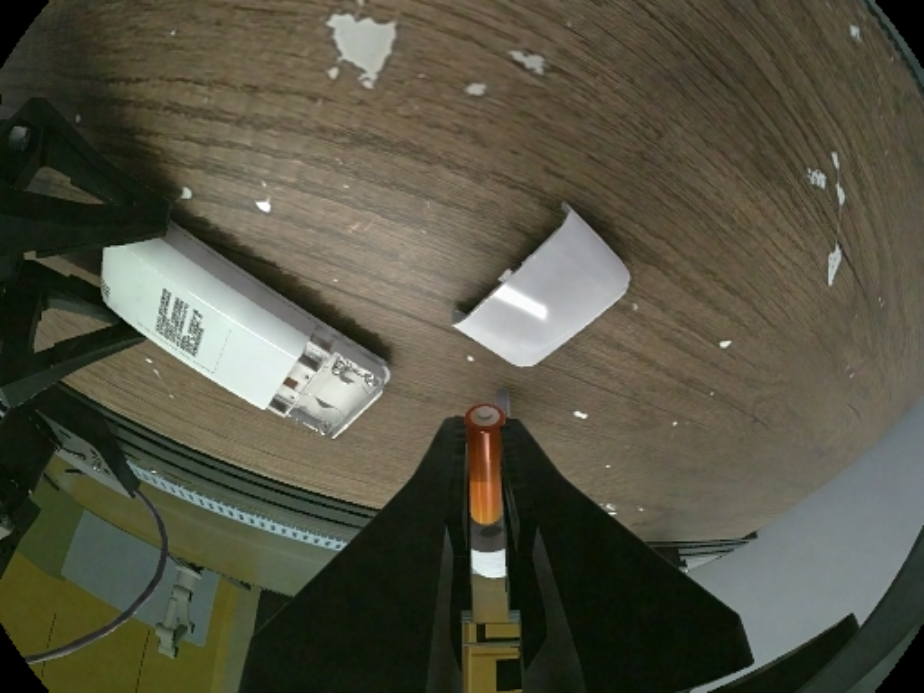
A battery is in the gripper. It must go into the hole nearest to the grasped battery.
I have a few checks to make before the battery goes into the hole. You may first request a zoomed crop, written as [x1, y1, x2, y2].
[380, 430, 570, 620]
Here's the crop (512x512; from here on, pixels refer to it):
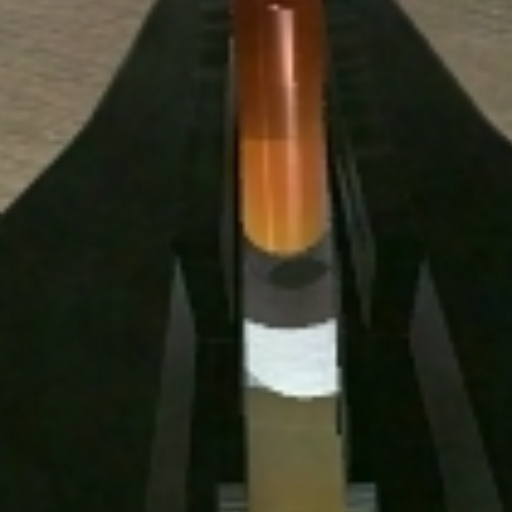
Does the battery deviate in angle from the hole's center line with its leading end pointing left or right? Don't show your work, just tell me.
left
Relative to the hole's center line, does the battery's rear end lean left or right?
right
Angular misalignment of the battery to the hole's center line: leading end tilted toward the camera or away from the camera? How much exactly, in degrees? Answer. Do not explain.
toward, 10 deg
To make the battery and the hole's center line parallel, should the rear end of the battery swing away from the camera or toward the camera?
toward
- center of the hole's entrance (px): [291, 246]
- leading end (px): [285, 222]
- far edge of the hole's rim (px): [283, 208]
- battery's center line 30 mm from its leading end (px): [282, 61]
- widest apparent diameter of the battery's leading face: 84 px
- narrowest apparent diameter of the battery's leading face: 67 px
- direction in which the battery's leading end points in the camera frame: [0.05, 0.86, 0.51]
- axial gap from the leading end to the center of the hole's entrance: 3.5 mm
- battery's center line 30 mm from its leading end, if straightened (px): [261, 106]
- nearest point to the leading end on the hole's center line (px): [289, 235]
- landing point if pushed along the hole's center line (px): [287, 232]
